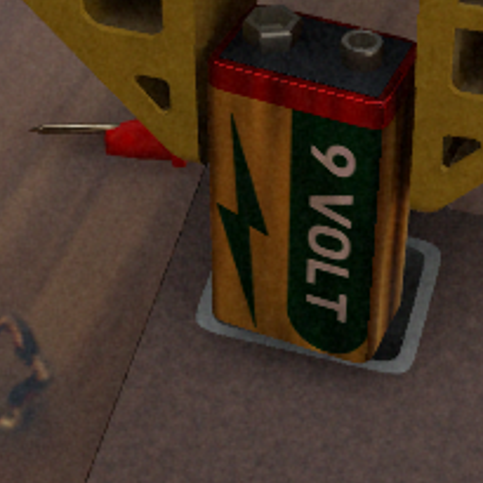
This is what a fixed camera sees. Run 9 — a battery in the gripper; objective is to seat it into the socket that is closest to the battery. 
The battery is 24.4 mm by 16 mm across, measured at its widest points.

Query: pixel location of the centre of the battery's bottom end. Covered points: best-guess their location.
(307, 309)
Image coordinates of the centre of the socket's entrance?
(319, 285)
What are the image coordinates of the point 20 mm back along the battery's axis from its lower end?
(310, 204)
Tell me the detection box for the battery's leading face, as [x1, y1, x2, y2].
[207, 252, 405, 371]
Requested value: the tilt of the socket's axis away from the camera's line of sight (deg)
30°
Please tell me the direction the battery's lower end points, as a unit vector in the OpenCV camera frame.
[-0.01, 0.78, 0.63]
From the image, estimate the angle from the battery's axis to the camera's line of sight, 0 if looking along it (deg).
46°
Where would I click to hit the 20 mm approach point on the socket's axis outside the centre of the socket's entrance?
(314, 212)
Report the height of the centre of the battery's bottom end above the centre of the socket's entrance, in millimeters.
3.3 mm
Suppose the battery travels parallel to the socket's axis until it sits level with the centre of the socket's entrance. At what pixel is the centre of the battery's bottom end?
(307, 320)
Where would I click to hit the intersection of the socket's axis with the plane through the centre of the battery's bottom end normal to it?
(318, 274)
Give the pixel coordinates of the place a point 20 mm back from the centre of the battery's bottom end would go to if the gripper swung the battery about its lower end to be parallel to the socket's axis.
(300, 235)
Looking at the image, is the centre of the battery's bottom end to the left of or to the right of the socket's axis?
left
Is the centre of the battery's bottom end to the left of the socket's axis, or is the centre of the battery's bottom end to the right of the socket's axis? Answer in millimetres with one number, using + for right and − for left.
-2.1
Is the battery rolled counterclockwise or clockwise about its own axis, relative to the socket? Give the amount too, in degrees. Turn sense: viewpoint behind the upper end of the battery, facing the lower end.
clockwise, 6°
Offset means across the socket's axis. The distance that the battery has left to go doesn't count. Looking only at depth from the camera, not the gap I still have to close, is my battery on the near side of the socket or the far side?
It's on the near side.
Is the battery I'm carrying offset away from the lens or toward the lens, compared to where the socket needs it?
It's offset toward the lens.
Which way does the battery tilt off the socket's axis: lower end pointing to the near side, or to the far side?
near side
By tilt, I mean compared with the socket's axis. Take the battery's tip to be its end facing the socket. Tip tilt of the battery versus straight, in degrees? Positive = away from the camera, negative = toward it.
-16°
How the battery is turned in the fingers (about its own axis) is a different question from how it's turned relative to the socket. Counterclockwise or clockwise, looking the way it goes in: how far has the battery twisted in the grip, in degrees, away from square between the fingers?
clockwise, 7 degrees
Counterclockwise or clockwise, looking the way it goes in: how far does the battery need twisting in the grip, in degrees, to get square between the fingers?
counterclockwise, 7 degrees
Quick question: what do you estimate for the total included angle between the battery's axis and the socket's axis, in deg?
17°
